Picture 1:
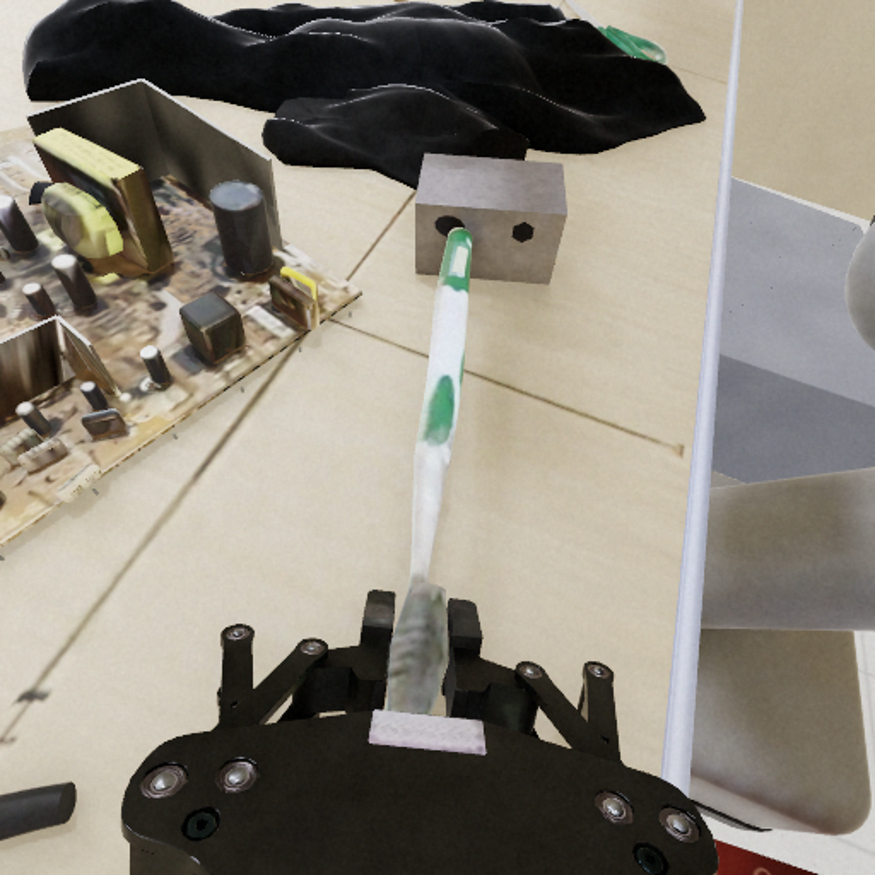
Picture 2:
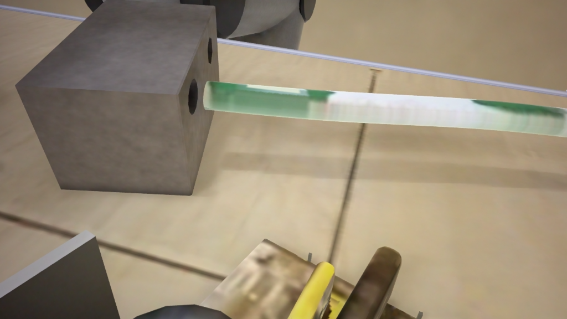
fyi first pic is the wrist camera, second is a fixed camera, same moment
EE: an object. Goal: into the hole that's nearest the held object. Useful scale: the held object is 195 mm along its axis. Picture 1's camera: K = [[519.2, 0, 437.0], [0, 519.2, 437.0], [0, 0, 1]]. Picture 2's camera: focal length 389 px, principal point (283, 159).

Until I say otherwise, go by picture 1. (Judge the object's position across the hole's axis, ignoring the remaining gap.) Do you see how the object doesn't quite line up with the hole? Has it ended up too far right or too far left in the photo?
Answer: It's ended up too far right.
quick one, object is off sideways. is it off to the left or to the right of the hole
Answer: to the right
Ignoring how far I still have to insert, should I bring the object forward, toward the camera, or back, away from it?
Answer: I should bring it forward.
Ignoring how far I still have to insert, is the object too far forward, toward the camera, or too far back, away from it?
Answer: It's too far back.
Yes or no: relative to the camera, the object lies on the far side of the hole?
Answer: Yes
